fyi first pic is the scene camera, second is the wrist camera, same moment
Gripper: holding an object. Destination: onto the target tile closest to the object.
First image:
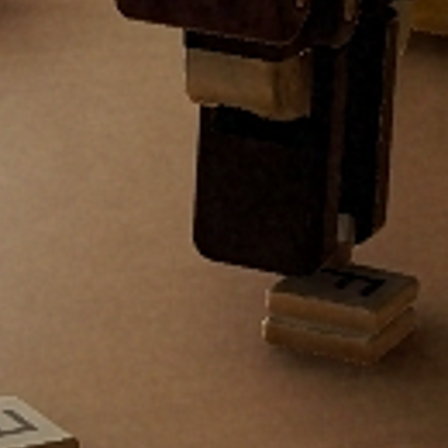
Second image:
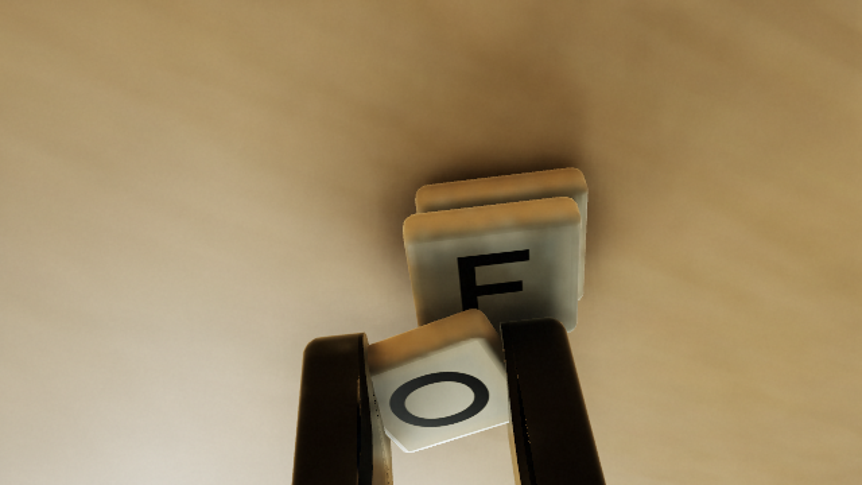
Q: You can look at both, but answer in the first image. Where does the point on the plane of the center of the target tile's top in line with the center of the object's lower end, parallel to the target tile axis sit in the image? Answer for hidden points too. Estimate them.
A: (294,252)
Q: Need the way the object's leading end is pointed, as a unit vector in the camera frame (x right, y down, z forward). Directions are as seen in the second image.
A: [-0.06, -0.70, 0.72]
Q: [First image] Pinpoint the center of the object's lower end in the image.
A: (294,246)
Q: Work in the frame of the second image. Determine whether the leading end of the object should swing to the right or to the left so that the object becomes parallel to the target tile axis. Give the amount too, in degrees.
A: 0°
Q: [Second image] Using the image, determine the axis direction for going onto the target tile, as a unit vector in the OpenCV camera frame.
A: [-0.07, -0.66, 0.75]
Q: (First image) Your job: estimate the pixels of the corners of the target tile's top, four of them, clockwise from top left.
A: (262,288), (312,252), (423,275), (376,312)
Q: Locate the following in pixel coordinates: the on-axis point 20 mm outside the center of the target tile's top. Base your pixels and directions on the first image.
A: (352,159)
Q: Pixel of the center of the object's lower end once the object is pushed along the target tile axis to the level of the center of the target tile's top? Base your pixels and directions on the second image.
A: (437,365)
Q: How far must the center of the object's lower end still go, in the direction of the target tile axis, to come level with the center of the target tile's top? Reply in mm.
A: 1.0 mm
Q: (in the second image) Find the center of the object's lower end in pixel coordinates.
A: (437,371)
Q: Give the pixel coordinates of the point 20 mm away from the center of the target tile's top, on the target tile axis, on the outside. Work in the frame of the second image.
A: (525,445)
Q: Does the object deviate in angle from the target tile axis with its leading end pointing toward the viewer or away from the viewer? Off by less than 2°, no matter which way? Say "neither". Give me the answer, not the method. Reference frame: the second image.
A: Toward
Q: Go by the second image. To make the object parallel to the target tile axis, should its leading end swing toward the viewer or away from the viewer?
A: Away
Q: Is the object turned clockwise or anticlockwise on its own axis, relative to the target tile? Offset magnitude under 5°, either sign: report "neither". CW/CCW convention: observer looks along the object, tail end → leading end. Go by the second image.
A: Anticlockwise
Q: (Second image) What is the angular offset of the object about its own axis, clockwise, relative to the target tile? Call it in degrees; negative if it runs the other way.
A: -20
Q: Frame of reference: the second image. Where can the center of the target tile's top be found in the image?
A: (496,289)
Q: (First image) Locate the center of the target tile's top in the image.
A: (343,281)
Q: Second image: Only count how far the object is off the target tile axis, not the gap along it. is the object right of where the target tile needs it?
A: no
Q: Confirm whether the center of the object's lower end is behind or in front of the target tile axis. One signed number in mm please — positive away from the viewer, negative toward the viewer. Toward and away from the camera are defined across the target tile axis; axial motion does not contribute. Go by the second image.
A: +11.7
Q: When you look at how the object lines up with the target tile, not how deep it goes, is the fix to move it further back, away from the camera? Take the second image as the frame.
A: No
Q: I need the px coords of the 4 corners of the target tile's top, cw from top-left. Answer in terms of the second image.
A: (401,236), (584,214), (579,336), (421,354)
